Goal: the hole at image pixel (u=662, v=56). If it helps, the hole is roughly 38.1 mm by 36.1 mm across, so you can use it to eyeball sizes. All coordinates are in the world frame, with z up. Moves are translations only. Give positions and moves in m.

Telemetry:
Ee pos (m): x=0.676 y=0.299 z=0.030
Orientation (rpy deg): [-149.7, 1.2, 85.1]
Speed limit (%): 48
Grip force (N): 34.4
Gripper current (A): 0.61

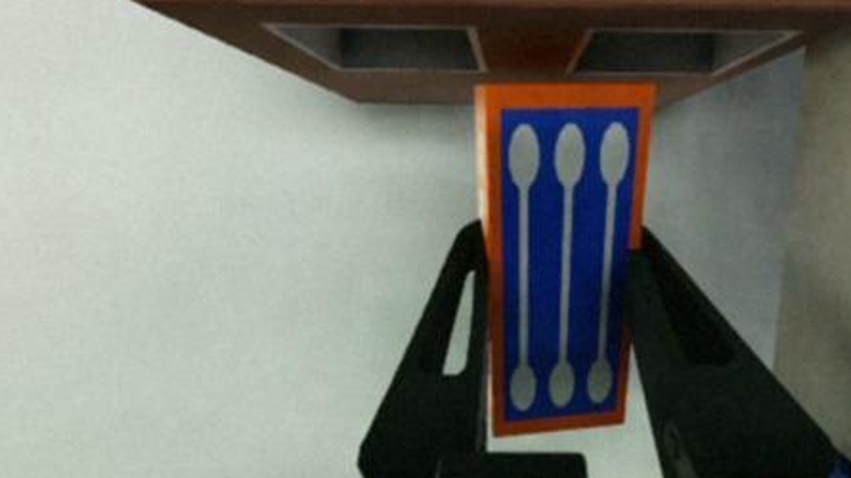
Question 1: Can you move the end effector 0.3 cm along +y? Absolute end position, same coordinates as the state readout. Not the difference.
x=0.676 y=0.302 z=0.030
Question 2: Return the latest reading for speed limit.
48%
